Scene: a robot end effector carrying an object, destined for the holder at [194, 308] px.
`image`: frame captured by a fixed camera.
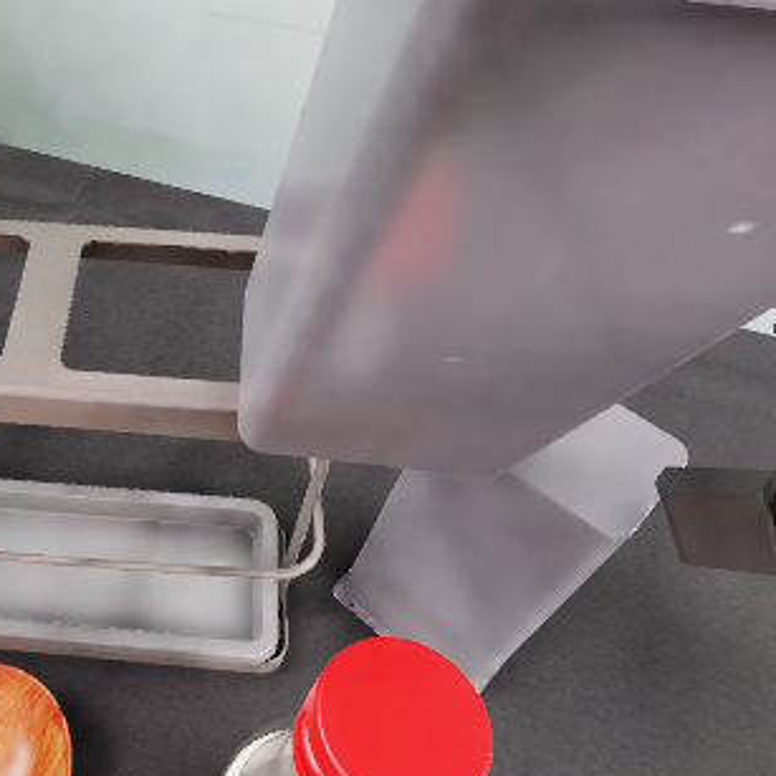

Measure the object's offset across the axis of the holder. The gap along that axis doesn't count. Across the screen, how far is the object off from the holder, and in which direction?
43.1 mm to the right
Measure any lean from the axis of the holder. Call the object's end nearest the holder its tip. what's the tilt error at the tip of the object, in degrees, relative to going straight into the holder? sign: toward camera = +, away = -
-15°
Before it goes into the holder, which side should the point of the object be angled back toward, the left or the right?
It should be angled back toward the right.
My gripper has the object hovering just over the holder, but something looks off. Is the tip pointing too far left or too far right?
Too far left.
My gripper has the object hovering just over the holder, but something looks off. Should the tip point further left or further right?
Further right.
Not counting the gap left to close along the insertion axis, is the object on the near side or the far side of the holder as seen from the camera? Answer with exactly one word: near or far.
near
